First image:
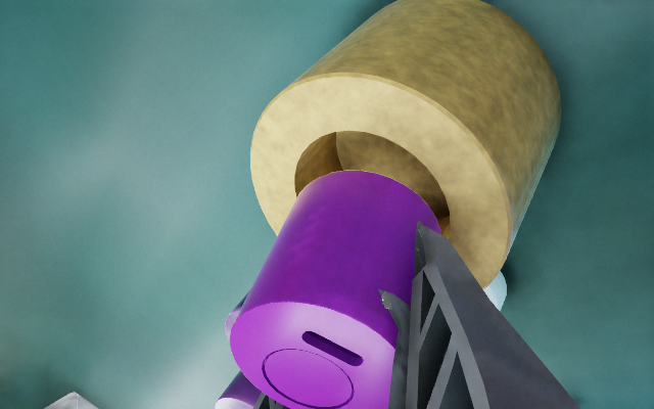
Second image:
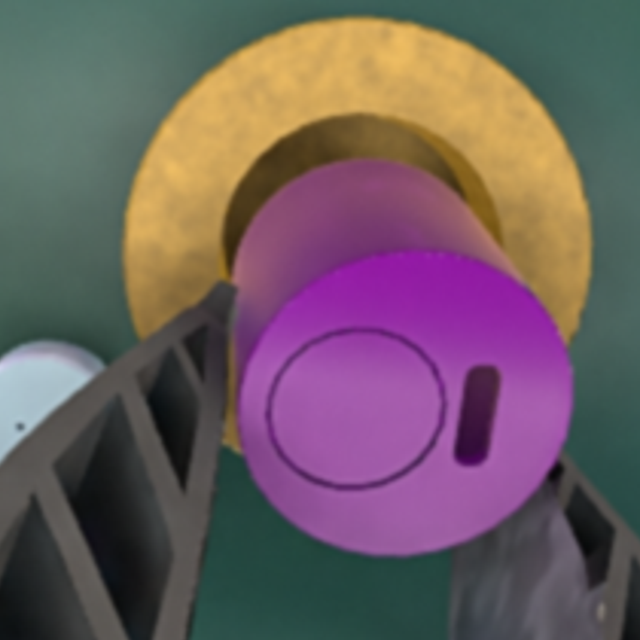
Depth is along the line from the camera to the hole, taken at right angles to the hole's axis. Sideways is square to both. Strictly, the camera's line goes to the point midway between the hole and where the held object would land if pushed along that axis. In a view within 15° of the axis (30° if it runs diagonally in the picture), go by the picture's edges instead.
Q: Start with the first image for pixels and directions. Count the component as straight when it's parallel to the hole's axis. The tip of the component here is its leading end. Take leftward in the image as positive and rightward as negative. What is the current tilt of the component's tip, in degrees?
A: 11°

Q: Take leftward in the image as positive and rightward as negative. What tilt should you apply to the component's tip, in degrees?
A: -11°

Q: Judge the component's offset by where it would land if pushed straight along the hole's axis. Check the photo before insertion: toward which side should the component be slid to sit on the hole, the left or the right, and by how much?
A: The left, 2.3 mm

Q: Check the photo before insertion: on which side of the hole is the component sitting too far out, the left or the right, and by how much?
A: The right, 2.3 mm

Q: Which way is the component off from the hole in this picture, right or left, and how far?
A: Right, 2.3 mm
